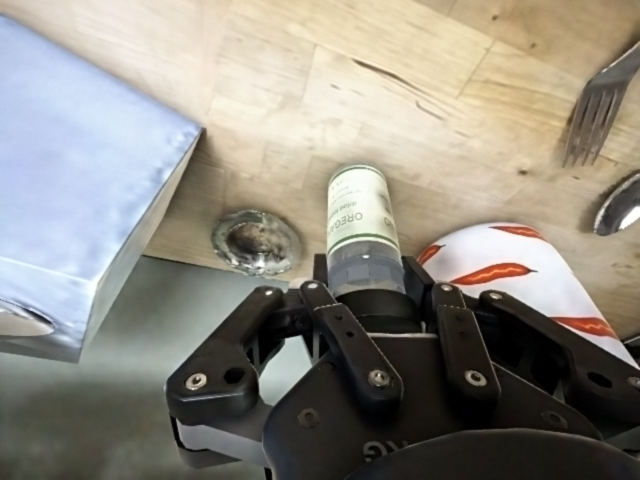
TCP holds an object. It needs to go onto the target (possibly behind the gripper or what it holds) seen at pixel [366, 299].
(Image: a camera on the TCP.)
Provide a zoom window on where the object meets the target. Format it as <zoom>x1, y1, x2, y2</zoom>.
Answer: <zoom>300, 230, 450, 380</zoom>
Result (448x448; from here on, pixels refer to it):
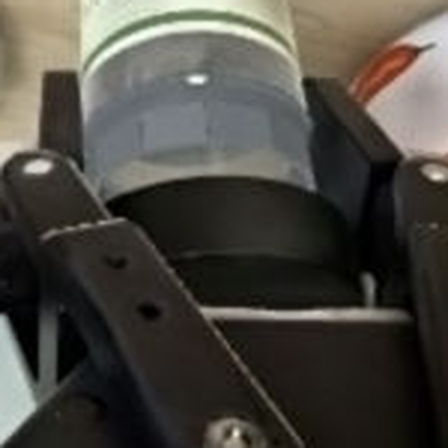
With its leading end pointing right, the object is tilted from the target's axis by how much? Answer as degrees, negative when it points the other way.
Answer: -1
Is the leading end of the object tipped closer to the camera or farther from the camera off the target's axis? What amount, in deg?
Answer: 1° closer
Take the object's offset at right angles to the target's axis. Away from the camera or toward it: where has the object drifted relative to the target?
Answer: Toward it
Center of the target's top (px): (199, 206)
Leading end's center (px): (206, 248)
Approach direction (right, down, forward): [0.02, -0.74, 0.67]
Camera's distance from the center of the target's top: 16.5 cm
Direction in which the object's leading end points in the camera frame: [0.00, -0.75, 0.66]
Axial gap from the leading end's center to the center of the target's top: 11 mm
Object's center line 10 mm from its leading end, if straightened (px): (212, 302)
